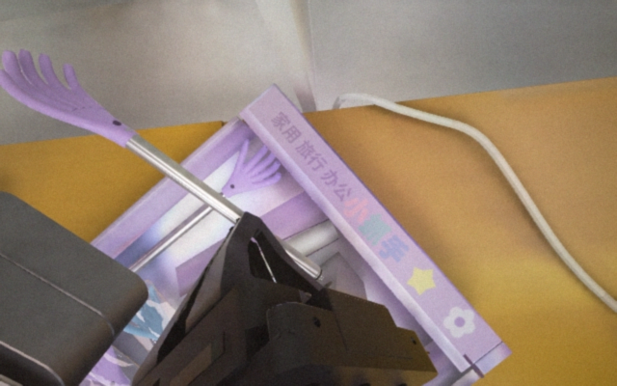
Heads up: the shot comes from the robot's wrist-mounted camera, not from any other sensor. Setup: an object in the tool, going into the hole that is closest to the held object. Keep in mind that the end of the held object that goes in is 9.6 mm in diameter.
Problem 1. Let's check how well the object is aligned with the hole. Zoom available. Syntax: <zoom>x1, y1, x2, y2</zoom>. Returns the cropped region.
<zoom>270, 220, 370, 320</zoom>
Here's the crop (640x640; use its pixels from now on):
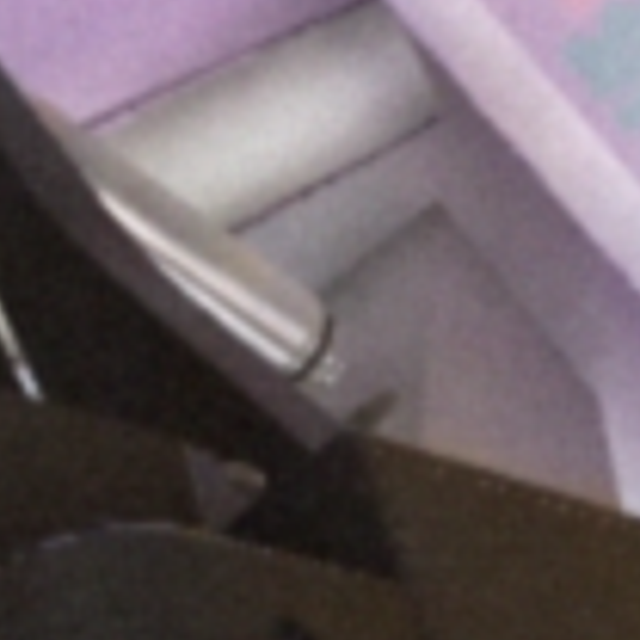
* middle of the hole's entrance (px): [357, 425]
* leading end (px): [340, 371]
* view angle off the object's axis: 64°
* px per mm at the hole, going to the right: 9.7
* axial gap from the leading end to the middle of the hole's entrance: 5.3 mm
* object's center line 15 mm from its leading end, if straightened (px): [250, 258]
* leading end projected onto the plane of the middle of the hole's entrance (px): [371, 411]

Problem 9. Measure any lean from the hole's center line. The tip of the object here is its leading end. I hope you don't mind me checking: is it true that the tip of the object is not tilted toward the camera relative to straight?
Yes

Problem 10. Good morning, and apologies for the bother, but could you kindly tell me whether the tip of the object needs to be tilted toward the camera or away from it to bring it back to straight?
Toward

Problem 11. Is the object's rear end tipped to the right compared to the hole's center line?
no

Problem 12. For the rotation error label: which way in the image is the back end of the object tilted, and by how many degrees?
Left, 15°

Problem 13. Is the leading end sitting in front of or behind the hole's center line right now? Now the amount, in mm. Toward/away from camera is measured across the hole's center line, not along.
Hard to tell from this view: somewhere between 3.0 mm in front and 8.0 mm behind. I'd look again from closer, or from another side.
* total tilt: 21°
